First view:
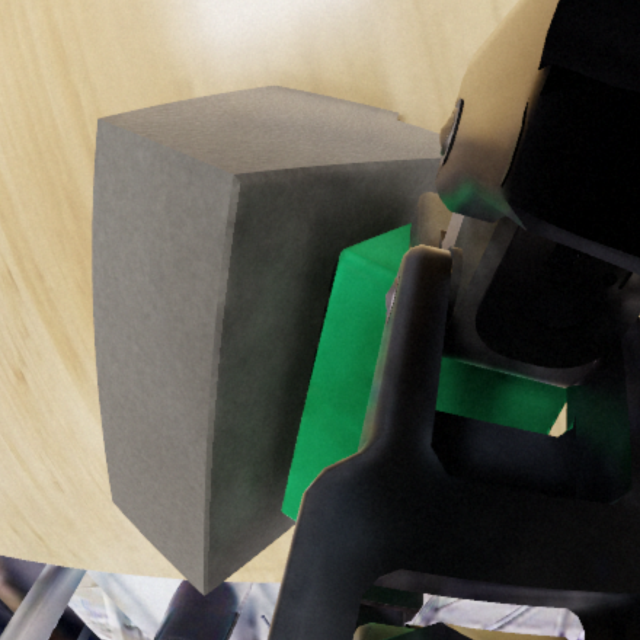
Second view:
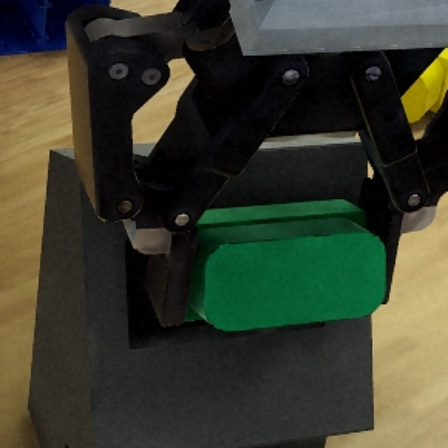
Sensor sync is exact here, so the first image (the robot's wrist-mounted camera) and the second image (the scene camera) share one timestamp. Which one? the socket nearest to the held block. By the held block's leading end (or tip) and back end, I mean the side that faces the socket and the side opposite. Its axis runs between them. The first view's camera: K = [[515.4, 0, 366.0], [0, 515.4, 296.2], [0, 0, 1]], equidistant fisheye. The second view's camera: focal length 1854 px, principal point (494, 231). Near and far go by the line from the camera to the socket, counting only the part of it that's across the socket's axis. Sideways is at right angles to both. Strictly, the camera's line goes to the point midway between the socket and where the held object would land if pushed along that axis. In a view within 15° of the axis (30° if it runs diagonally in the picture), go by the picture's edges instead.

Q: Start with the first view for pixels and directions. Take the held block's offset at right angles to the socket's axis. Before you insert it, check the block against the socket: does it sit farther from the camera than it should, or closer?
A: Closer
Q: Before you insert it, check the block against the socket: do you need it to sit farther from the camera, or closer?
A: Farther
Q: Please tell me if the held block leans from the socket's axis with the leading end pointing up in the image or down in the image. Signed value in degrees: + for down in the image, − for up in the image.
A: 2
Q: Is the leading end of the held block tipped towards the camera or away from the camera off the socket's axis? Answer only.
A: Towards
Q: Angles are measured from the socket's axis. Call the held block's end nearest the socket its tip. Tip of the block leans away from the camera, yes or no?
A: No
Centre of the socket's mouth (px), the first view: (353, 378)
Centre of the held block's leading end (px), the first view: (347, 374)
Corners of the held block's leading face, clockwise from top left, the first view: (340, 249), (422, 217), (352, 444), (280, 513)
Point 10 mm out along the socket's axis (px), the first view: (388, 399)
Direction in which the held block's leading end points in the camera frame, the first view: [-0.84, -0.41, 0.36]
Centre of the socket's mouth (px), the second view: (227, 284)
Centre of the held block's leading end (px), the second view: (255, 252)
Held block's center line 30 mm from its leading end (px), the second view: (287, 273)
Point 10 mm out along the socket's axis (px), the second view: (237, 289)
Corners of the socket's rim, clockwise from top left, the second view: (124, 239), (322, 222), (325, 326), (129, 349)
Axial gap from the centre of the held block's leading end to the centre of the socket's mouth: 4.1 mm
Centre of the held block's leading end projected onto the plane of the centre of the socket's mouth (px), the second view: (251, 250)
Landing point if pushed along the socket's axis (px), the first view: (332, 364)
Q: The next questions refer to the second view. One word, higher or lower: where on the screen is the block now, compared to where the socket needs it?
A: higher
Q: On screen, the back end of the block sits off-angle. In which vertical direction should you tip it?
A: Up
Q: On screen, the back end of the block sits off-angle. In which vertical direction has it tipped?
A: Down
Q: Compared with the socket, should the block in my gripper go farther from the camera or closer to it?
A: It should go closer to the camera.
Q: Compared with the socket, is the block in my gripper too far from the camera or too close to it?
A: It's too far from the camera.
